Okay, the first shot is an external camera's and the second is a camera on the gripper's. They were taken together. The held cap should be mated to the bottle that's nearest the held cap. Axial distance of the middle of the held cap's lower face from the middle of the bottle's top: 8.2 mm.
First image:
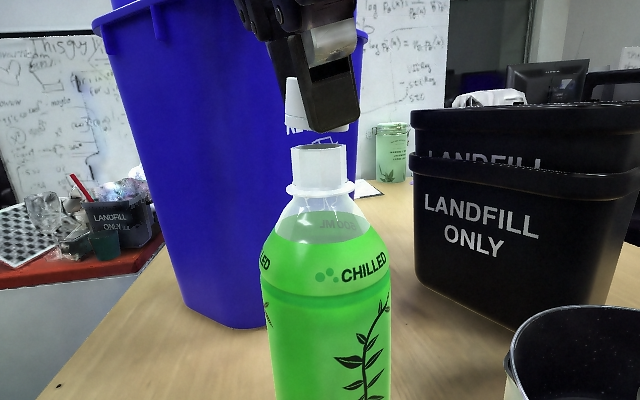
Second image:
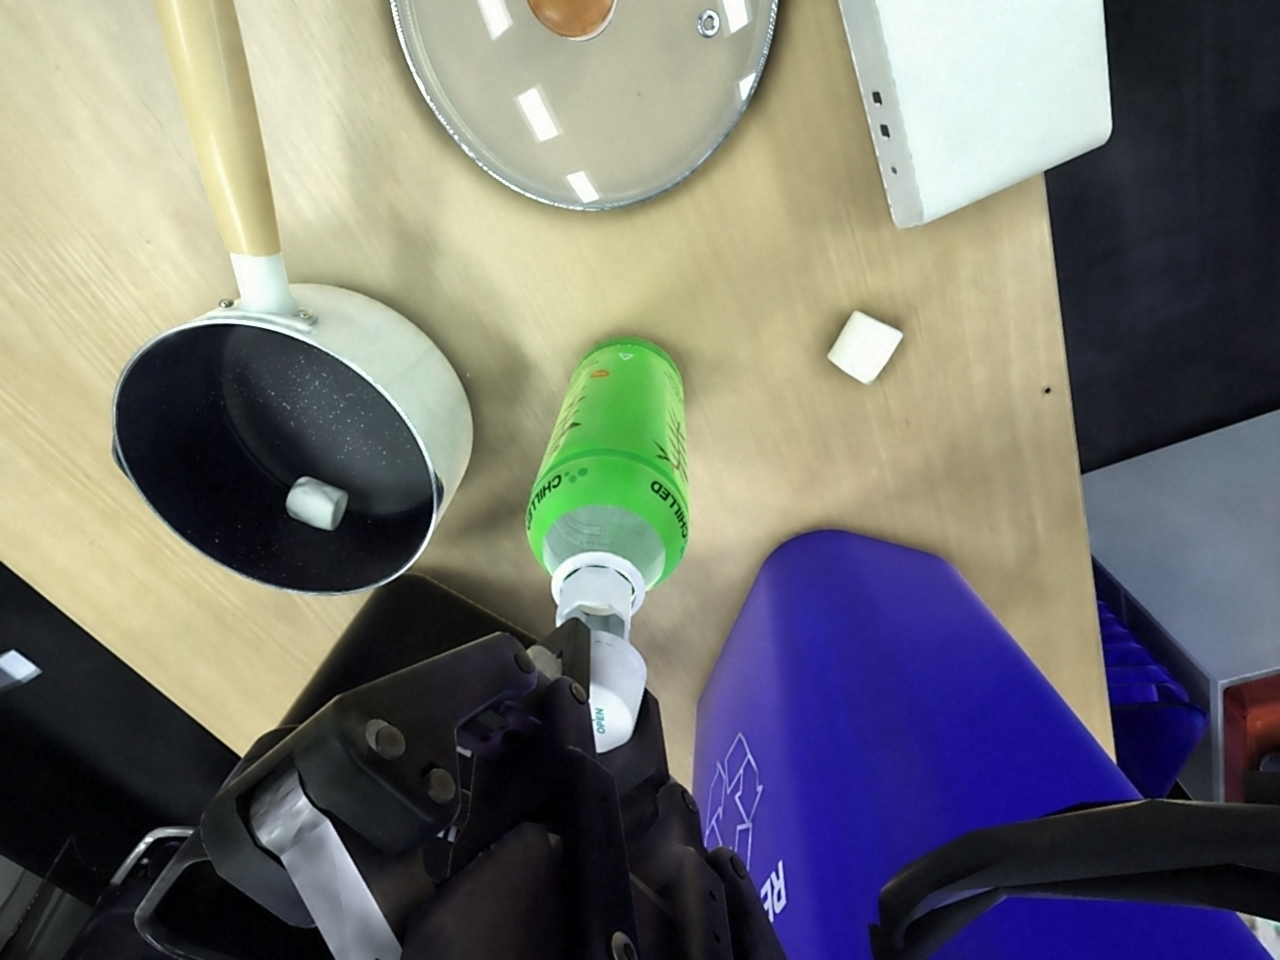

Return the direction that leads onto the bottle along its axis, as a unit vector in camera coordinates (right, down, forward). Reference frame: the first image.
[0.05, 0.96, 0.28]

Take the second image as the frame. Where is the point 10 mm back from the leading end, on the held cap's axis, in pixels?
(591,690)

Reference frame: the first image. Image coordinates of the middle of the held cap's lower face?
(316,126)

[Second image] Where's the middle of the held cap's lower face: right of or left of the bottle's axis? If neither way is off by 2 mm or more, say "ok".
right

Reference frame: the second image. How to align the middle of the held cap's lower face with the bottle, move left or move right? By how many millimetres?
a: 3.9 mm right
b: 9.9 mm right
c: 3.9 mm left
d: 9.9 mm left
c

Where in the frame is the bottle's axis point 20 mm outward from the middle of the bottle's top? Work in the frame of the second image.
(585,678)

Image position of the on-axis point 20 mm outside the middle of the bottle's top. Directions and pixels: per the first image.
(316,100)

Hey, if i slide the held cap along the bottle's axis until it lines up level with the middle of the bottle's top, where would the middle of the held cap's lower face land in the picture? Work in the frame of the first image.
(317,144)

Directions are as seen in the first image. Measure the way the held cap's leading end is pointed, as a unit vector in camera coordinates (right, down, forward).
[-0.08, 0.93, 0.36]

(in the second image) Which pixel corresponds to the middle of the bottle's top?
(592,628)

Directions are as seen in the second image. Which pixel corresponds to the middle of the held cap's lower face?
(600,665)

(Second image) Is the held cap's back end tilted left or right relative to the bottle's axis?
left

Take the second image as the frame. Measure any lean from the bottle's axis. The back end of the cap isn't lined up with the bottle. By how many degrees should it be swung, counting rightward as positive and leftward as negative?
+9°

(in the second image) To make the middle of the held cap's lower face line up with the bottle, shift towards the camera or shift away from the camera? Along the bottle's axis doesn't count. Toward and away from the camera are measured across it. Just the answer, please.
towards

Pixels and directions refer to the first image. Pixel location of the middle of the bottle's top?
(318,146)

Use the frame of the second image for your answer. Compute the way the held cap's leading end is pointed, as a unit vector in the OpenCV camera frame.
[0.19, -0.47, 0.86]

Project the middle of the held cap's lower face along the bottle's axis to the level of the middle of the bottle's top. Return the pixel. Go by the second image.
(602,646)
